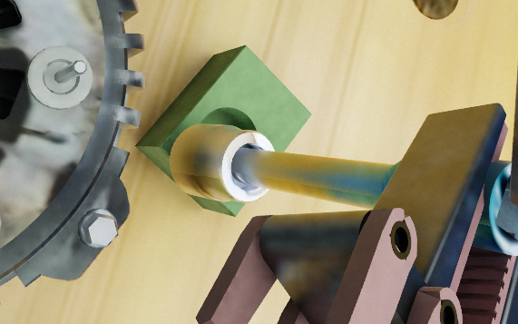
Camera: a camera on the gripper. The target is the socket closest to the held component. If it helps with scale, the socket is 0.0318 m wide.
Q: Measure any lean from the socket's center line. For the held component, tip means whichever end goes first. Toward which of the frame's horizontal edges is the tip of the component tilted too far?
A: Toward the top edge
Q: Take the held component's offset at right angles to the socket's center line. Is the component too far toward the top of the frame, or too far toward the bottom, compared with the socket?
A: Too far toward the bottom
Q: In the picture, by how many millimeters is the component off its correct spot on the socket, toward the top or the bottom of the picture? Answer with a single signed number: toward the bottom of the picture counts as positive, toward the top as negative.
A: +8.3 mm
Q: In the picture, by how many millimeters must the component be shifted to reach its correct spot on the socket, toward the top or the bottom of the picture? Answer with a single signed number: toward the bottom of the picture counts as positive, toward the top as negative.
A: -8.3 mm
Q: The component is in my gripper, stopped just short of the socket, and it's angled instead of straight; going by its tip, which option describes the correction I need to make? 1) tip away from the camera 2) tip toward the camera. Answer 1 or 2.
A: 1
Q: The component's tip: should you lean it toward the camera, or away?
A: away
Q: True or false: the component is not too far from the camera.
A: True
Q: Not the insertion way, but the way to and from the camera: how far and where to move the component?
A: 18.1 mm farther from the camera
